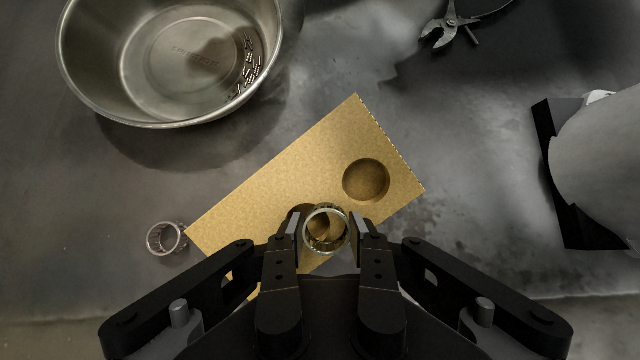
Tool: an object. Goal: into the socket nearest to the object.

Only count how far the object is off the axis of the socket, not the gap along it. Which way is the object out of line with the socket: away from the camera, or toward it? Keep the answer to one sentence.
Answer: It is out of line toward the camera.
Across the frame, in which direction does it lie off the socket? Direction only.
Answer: right
